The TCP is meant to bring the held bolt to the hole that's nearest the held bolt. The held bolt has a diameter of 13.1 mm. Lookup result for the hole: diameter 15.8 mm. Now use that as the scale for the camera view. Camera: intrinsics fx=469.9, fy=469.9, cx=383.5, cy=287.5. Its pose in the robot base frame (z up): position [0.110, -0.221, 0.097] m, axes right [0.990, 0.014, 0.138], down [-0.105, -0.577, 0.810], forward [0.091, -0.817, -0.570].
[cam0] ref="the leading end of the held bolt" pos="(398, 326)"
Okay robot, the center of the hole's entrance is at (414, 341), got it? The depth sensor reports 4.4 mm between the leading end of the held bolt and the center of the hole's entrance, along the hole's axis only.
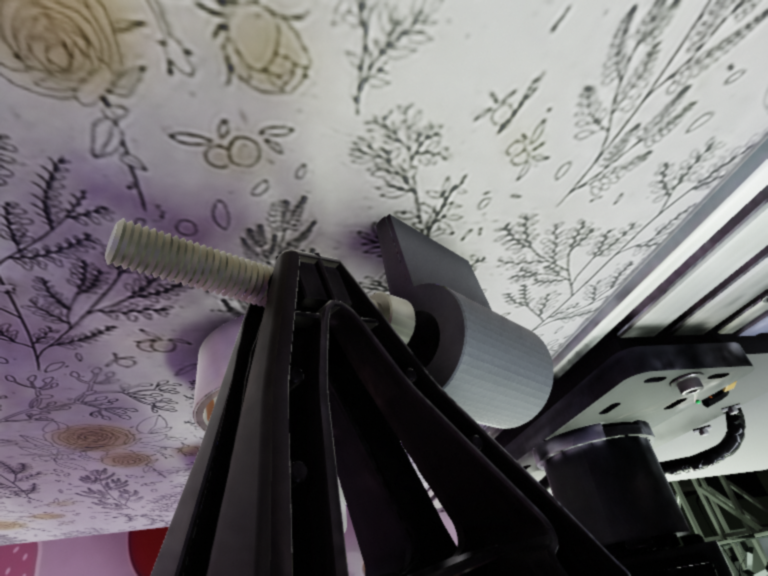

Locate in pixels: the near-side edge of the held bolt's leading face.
(415, 332)

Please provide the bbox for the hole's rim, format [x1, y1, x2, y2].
[391, 310, 439, 373]

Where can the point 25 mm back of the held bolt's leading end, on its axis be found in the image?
(309, 299)

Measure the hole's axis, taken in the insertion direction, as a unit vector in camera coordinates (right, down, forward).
[0.71, 0.32, 0.63]

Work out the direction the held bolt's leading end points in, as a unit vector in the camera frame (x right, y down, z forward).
[0.77, 0.27, 0.58]

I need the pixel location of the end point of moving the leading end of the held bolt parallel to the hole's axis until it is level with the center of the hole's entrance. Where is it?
(411, 331)

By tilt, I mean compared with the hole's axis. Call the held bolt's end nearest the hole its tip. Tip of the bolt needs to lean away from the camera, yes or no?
Yes

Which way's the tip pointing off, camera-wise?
Toward the camera.

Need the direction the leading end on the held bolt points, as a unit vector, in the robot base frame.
[0.79, -0.62, 0.00]

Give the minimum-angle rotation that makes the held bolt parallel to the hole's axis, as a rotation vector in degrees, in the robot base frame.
[0, 0, -5]

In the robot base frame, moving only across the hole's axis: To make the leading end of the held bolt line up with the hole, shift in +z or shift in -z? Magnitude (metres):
0.0032 m +z

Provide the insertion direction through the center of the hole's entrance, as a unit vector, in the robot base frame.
[0.73, -0.69, 0.00]

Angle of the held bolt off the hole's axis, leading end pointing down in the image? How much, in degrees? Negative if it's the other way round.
-4

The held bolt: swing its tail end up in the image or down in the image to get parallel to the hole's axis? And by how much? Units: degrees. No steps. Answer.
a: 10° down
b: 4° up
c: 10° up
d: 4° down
b

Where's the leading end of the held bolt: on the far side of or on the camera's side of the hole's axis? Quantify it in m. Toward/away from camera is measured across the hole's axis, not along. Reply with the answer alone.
0.0024 m to the far side

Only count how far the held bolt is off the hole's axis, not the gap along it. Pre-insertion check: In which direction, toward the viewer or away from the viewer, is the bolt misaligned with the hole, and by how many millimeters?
Away from the viewer, 2.4 mm
